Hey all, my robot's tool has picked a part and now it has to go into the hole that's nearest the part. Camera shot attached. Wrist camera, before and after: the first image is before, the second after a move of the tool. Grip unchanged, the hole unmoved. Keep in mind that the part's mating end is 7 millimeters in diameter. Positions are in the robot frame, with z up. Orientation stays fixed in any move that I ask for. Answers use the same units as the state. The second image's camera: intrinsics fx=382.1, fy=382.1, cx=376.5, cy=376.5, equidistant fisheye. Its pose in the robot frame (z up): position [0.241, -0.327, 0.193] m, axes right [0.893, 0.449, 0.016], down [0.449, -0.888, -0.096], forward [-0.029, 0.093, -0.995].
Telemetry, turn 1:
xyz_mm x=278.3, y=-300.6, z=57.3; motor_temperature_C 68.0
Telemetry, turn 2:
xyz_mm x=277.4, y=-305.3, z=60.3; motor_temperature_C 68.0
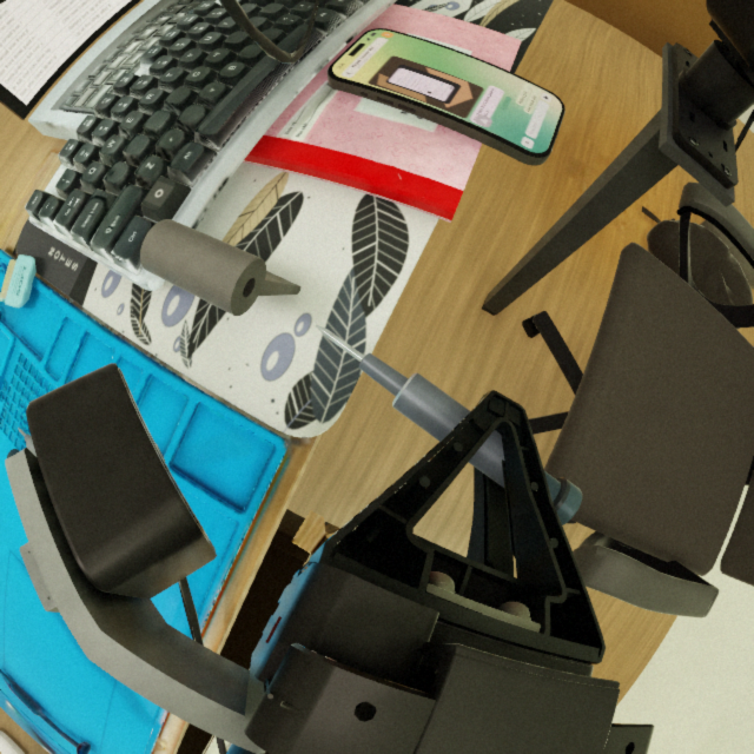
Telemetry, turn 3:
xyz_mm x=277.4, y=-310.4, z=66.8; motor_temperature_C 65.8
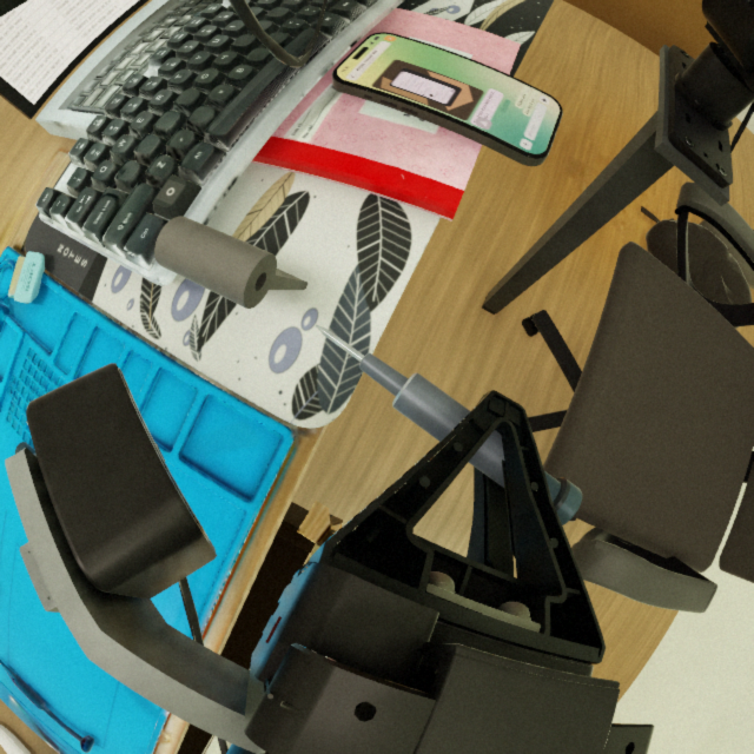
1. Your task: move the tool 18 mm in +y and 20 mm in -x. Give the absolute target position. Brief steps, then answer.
Now at x=277.4, y=-310.4, z=66.8
Move by x=-20.0, y=18.0, z=0.0
x: 277.4 - 20.0 = 257.4
y: -310.4 + 18.0 = -292.4
z: 66.8 + 0.0 = 66.8
Final answer: x=257.4, y=-292.4, z=66.8

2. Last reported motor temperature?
65.8 C

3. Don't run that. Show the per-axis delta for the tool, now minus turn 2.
x=0.0, y=-5.1, z=6.5
